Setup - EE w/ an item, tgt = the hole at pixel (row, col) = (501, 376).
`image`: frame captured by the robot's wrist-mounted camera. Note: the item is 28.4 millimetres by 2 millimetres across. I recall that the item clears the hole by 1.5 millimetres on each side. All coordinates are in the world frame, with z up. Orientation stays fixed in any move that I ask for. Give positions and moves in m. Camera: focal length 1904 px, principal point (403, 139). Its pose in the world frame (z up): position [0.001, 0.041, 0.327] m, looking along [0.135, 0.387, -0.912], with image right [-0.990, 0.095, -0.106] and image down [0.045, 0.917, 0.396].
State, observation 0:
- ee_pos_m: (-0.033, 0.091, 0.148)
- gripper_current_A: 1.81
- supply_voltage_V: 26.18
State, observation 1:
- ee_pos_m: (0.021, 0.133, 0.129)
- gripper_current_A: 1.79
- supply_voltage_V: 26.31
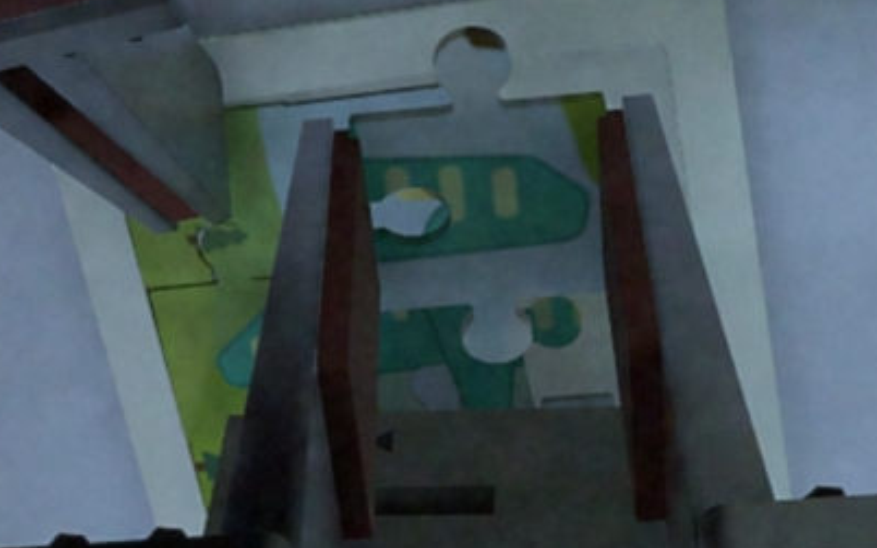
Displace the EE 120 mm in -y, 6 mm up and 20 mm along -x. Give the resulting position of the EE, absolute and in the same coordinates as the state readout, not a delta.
(0.001, 0.013, 0.135)

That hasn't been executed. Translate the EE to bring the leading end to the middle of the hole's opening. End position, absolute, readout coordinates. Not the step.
(0.040, 0.158, 0.122)

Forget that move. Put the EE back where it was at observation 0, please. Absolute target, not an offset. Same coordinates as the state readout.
(-0.033, 0.091, 0.148)
